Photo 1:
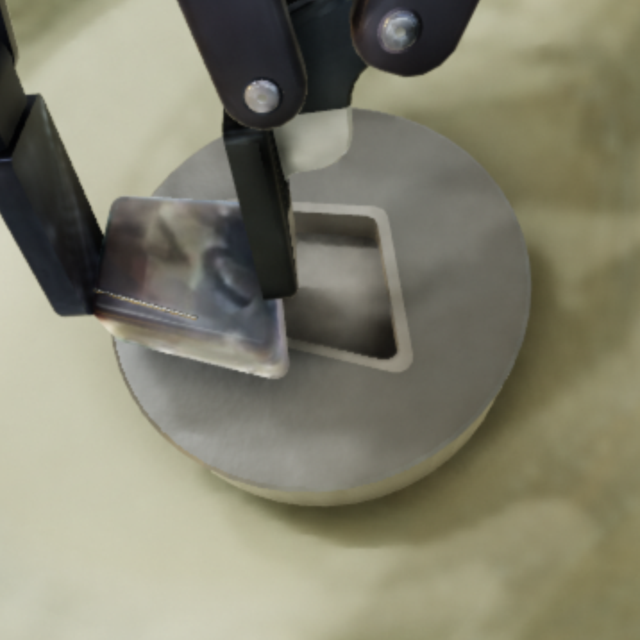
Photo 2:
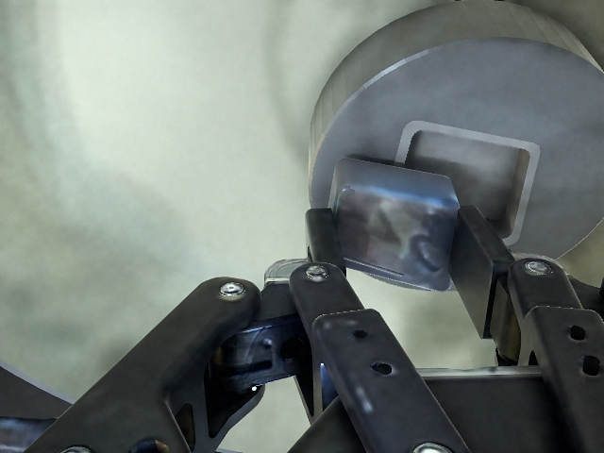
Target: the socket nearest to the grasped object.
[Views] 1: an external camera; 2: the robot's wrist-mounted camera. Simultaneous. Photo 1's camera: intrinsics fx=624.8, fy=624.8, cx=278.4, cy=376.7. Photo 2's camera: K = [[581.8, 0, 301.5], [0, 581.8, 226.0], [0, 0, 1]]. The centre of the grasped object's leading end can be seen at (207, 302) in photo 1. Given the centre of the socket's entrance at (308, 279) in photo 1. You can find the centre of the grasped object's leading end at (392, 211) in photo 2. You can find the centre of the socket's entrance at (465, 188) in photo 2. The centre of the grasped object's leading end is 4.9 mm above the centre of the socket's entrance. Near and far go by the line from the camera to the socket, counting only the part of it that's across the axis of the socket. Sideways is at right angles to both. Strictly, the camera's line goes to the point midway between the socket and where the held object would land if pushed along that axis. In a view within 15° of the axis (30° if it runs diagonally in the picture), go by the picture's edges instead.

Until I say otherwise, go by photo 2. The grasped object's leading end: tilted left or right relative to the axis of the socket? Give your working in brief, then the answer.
Leading end at (392, 211)
10 mm back along its center line: (395, 232)
If it were straight, that would be at (395, 233)
The difference has a component of 0.9 px right
At about 3.39 px/mm, that's 0.9 / 3.39 = 0.3 mm
Its tail end leans asin(0.3 / 10) = 2° that way, so its leading end points left
Answer: left
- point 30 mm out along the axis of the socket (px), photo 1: (287, 205)
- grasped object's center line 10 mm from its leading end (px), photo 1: (194, 280)
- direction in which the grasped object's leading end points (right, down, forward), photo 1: [0.16, 0.36, 0.92]
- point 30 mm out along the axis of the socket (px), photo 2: (486, 257)
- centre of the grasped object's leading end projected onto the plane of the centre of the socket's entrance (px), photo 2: (390, 201)
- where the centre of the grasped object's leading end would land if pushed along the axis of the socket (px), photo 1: (213, 311)
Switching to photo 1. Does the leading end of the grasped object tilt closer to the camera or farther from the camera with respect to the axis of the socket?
closer
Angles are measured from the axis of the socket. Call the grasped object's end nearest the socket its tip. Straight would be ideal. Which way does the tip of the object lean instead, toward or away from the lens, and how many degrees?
Toward the lens, 3°
